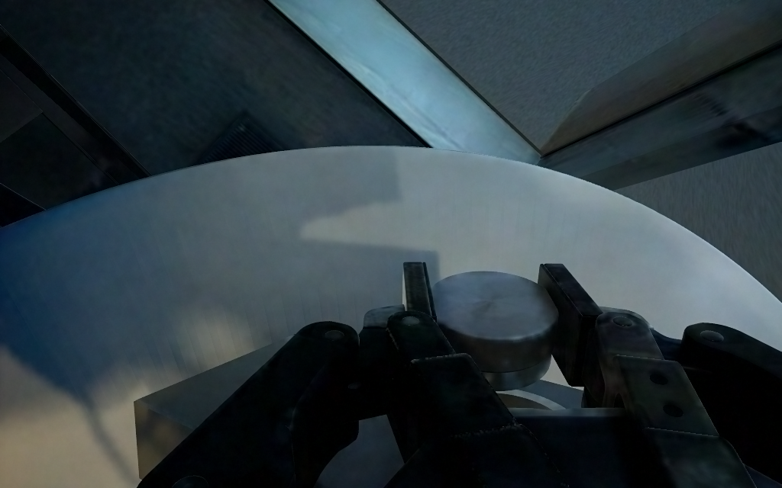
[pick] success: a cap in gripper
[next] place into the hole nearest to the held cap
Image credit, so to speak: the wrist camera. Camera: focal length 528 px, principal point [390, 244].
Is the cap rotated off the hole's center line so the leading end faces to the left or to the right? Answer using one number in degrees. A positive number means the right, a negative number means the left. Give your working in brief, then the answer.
Leading end at [487, 350]
10 mm back along its center line: [489, 323]
If it were straight, that would be at [489, 319]
The difference has a component of 0.2 px to the right
At about 3.36 px/mm, that's 0.2 / 3.36 = 0.1 mm
Its rear end leans asin(0.1 / 10) = 1° that way, so its leading end points to the left
So: -1

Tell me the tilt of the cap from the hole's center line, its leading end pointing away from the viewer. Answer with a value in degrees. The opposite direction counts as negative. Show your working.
Leading end at [487, 350]
10 mm back along its center line: [489, 323]
If it were straight, that would be at [489, 319]
The difference has a component of 2.6 px toward the viewer
At about 1.05 px/mm, that's 2.6 / 1.05 = 2.5 mm
Its rear end leans asin(2.5 / 10) = 14° that way, so its leading end points away from the viewer
So: 14

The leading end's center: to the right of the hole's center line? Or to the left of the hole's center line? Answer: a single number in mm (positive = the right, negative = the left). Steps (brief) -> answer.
Leading end at [487, 350], hole at [502, 423]
Gap along the axis ≈ 22.0 mm
Pushed straight in, it lands at [483, 415]
Its miss has a component of 19.0 px to the left
Scale that way ≈ 3.27 px/mm
Offset = 19.0 / 3.27 = 5.8 mm
So: -5.8

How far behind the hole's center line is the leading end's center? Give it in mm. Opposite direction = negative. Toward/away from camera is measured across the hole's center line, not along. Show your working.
Leading end at [487, 350], hole at [502, 423]
Gap along the axis ≈ 22.0 mm
Pushed straight in, it lands at [483, 415]
Its miss has a component of 5.1 px away from the viewer
Scale that way ≈ 1.59 px/mm
Offset = 5.1 / 1.59 = 3.2 mm
So: 3.2
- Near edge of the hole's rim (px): [500, 460]
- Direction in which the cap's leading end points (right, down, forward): [0.02, 0.91, 0.42]
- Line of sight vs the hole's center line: 61°
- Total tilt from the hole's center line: 14°
